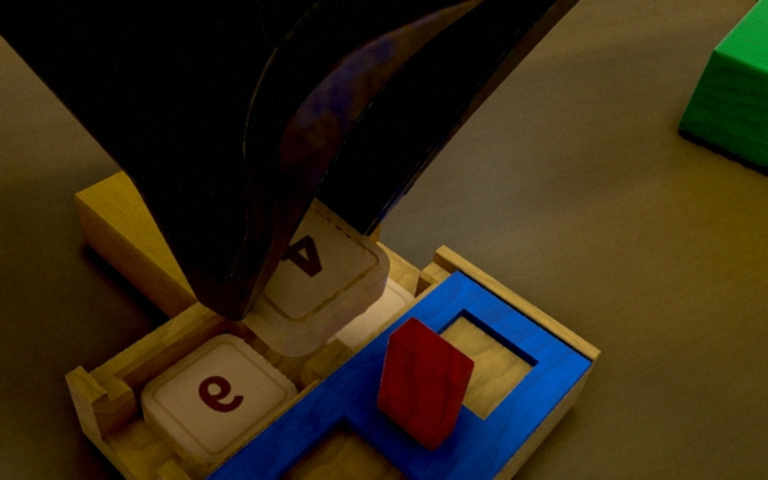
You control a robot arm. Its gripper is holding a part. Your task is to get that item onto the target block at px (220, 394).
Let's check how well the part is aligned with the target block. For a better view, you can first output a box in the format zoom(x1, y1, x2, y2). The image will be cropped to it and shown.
zoom(30, 50, 460, 480)
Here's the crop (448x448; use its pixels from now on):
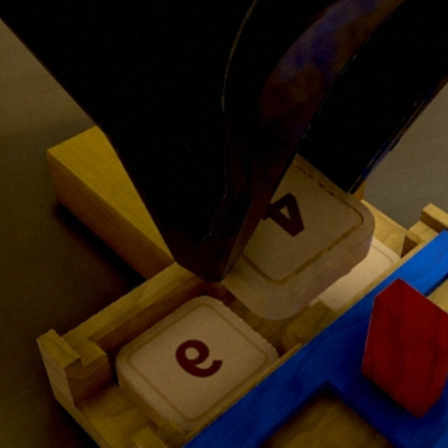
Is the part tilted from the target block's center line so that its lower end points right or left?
Left
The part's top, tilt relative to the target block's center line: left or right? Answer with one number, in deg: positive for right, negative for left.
2.2
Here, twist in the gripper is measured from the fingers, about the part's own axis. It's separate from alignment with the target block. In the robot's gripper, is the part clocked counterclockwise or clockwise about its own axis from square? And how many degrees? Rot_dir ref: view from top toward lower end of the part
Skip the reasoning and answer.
Counterclockwise, 2.0 degrees
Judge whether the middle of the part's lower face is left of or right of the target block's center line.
Right
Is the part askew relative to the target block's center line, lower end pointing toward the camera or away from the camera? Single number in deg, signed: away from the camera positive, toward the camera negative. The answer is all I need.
3.6
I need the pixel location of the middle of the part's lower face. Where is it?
[276, 240]
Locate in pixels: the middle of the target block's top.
[198, 358]
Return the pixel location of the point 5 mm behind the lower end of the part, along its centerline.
[278, 223]
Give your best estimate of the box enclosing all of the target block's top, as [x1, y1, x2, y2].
[103, 286, 290, 444]
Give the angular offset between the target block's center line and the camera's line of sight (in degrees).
33.8 degrees
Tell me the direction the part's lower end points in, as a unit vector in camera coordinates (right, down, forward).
[-0.16, 0.66, 0.73]
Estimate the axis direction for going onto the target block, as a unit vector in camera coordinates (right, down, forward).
[-0.11, 0.71, 0.70]
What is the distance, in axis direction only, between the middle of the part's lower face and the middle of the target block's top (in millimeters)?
39 mm
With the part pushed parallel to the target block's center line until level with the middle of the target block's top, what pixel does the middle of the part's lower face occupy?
[271, 359]
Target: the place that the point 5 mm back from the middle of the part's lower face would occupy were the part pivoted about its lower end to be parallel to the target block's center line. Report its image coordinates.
[276, 222]
